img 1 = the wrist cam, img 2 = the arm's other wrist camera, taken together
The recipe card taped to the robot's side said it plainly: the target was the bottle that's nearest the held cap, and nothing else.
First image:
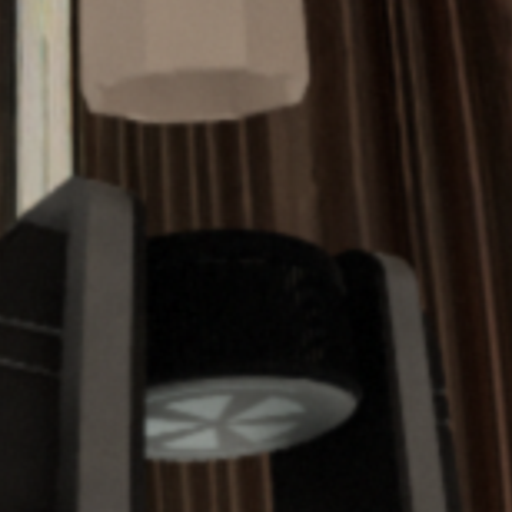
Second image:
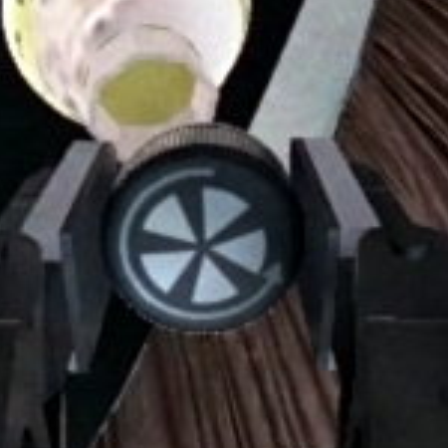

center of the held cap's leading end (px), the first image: (203, 293)
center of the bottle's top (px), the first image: (194, 97)
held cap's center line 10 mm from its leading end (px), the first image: (212, 372)
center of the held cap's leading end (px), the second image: (203, 211)
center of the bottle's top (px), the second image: (152, 111)
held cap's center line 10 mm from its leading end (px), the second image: (203, 232)
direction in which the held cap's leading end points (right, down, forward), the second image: [0.06, -0.18, 0.98]
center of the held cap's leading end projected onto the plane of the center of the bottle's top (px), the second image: (182, 146)
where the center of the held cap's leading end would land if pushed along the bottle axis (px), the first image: (193, 118)
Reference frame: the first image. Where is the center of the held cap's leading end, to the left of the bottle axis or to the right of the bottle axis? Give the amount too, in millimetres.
0.3 mm left
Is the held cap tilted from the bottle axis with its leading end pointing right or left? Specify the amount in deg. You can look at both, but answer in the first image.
2° left
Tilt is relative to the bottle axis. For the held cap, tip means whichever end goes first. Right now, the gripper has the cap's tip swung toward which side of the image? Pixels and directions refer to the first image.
Left
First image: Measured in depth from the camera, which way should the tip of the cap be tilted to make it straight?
Toward the camera
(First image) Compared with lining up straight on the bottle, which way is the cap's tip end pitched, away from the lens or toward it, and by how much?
Away from the lens, 22°
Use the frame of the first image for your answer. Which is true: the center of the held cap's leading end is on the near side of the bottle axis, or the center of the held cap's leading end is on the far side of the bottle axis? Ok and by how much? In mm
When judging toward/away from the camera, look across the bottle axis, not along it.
10.3 mm to the far side
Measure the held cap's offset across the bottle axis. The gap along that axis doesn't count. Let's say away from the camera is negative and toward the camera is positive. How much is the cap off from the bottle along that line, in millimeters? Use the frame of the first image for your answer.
-10.3 mm
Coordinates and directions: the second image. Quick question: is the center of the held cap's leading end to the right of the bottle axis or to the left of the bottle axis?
right
